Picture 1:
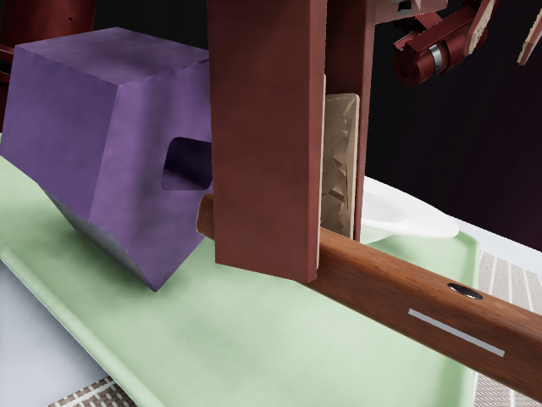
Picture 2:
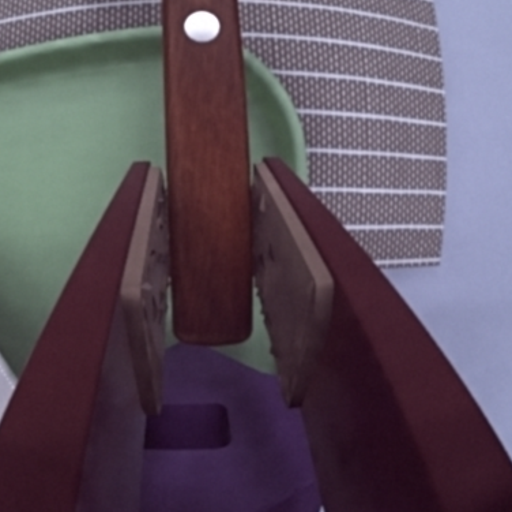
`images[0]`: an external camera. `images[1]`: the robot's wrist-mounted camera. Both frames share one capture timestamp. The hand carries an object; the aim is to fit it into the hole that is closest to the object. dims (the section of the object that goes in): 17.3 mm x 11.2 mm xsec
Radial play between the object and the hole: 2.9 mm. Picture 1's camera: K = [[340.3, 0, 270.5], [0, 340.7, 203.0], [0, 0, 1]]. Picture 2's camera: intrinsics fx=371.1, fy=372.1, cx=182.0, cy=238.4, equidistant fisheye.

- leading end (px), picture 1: (212, 209)
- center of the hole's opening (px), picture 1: (192, 165)
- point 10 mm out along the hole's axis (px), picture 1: (214, 176)
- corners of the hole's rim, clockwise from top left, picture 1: (171, 135), (222, 144), (208, 190), (157, 190)
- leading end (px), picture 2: (212, 338)
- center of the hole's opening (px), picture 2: (179, 425)
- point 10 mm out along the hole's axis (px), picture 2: (176, 390)
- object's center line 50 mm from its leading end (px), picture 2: (205, 98)
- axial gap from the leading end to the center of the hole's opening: 0.019 m
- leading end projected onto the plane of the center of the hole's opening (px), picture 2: (215, 407)
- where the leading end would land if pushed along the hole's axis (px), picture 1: (167, 184)
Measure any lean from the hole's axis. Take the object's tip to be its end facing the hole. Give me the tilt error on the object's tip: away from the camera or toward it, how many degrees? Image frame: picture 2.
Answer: Away from the camera, 5°
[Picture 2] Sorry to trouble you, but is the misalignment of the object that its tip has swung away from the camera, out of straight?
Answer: Yes
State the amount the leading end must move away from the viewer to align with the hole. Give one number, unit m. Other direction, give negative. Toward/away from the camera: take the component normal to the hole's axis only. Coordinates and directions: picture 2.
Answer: -0.006
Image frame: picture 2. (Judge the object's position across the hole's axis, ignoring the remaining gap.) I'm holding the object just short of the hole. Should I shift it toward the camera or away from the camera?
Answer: I should shift it toward the camera.
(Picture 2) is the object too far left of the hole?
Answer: no
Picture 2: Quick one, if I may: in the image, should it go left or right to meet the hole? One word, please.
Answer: left
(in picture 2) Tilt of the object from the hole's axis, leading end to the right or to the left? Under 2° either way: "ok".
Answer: ok
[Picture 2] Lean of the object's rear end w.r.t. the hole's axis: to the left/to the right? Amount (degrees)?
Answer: right, 1°
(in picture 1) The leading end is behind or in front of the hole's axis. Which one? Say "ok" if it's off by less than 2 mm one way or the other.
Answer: in front
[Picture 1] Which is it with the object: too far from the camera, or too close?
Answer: Too close to the camera, 6 mm.
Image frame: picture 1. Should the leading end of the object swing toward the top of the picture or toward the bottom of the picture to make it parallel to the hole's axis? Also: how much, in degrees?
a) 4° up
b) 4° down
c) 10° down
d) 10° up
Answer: a
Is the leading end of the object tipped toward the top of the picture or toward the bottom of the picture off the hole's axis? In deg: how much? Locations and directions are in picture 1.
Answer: down, 4°
